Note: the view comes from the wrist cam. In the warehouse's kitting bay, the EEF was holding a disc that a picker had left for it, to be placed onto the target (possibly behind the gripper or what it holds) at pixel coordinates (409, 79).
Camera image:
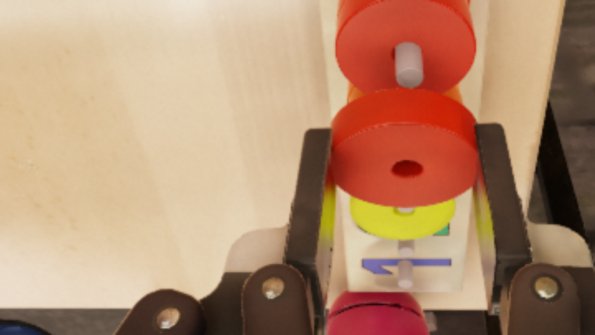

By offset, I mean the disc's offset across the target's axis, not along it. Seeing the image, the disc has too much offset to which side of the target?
The left
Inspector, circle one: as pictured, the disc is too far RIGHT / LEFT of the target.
Left
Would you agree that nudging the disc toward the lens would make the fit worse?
No
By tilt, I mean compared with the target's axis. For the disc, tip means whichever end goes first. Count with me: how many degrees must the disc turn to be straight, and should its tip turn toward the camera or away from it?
7 degrees, away from the camera.
